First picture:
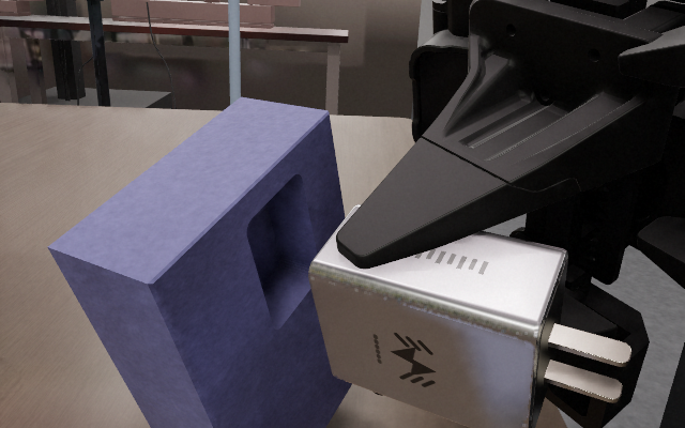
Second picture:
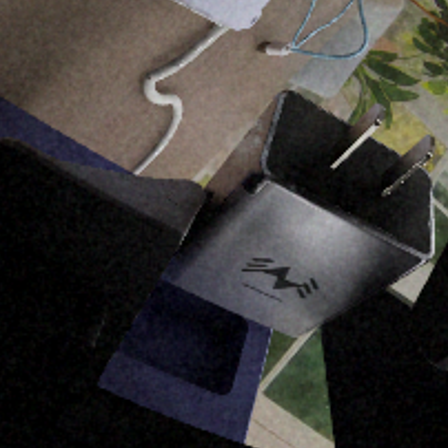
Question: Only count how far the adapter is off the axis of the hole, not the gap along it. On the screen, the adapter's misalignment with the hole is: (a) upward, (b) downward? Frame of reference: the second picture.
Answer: (a) upward

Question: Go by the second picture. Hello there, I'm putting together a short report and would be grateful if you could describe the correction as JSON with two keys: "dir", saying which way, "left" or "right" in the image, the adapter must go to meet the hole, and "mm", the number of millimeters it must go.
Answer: {"dir": "left", "mm": 8.9}

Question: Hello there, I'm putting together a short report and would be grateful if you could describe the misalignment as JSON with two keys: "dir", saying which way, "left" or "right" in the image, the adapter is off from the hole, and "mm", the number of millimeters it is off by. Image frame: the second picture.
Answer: {"dir": "right", "mm": 8.9}
